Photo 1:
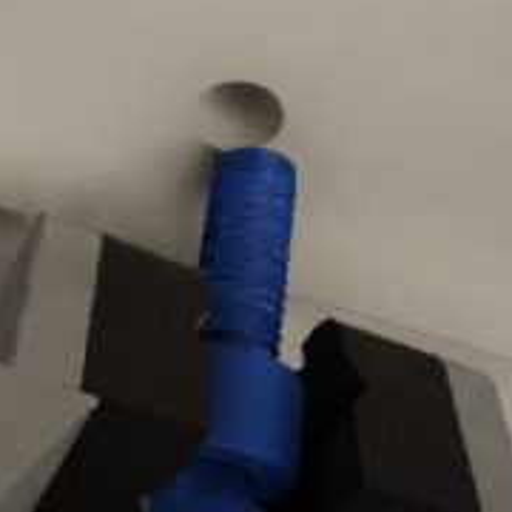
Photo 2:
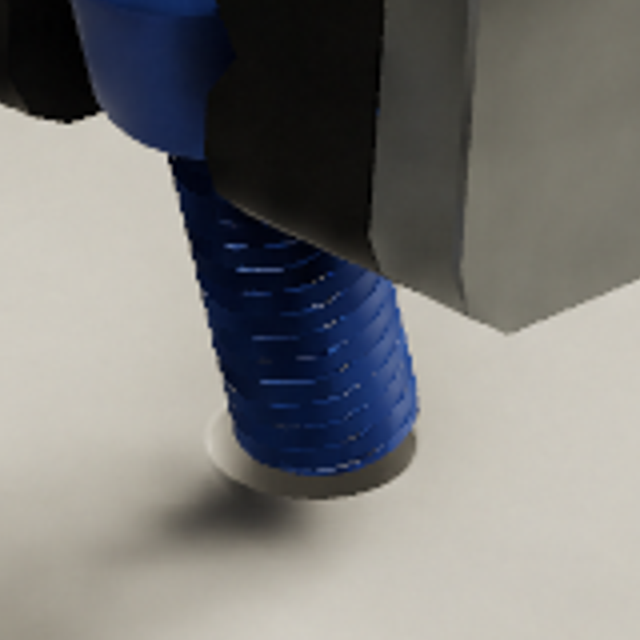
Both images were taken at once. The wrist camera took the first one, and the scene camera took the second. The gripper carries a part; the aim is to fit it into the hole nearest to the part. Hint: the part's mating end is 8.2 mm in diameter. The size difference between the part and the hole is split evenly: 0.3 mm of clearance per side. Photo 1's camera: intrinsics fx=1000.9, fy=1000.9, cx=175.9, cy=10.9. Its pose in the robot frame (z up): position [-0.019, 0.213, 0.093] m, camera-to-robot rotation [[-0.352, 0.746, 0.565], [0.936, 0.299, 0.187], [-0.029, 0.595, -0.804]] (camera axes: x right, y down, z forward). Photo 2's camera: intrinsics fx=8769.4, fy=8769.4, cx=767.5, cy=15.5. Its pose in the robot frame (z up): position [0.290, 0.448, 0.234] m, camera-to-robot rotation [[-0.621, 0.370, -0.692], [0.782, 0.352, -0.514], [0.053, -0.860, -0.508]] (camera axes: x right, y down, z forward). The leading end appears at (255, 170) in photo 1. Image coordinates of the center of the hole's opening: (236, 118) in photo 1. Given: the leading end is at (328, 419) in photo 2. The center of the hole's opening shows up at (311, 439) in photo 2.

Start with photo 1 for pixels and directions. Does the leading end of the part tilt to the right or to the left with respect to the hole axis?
Right
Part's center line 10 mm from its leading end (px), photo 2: (287, 247)
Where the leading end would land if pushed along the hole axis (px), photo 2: (325, 489)

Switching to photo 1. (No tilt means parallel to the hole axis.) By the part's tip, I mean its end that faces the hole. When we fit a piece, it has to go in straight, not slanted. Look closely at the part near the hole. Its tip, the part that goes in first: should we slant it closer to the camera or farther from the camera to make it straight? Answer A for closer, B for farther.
B

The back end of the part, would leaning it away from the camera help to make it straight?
No
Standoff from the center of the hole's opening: 3.7 mm
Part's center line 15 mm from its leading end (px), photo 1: (236, 315)
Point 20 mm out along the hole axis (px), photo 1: (241, 284)
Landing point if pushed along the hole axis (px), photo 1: (254, 144)

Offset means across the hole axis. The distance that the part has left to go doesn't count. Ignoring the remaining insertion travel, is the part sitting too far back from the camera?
Yes.

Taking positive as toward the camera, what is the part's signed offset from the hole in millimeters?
-3.6 mm
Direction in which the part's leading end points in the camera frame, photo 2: [0.14, 0.76, 0.63]
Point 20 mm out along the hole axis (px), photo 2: (324, 50)

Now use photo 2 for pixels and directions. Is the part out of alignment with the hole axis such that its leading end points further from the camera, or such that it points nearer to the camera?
Further

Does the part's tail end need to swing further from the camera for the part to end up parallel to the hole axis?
Yes
